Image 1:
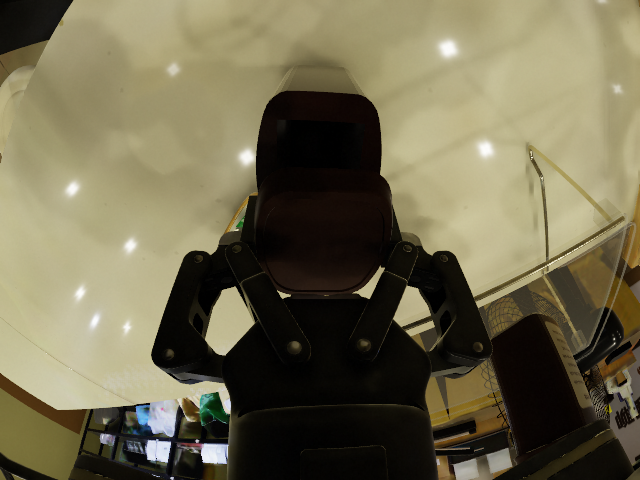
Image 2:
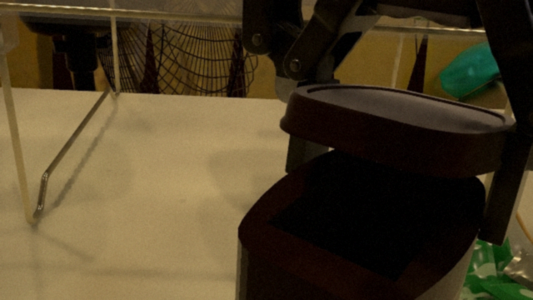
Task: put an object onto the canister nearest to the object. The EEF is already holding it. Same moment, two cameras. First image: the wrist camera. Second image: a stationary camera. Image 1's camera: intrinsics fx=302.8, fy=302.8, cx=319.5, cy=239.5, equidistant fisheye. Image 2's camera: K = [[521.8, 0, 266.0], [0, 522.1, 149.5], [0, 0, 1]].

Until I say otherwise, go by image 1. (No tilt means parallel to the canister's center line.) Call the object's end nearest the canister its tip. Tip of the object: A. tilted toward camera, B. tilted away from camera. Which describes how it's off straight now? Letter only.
A
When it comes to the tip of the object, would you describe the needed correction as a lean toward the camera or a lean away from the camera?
Away
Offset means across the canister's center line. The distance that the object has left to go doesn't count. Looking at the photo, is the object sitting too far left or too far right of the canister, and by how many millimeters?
Too far right, 1 mm
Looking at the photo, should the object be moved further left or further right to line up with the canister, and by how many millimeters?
Further left, 1 mm
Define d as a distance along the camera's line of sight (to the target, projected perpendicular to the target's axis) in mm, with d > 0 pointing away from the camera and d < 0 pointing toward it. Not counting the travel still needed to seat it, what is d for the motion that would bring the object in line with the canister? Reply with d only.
-29
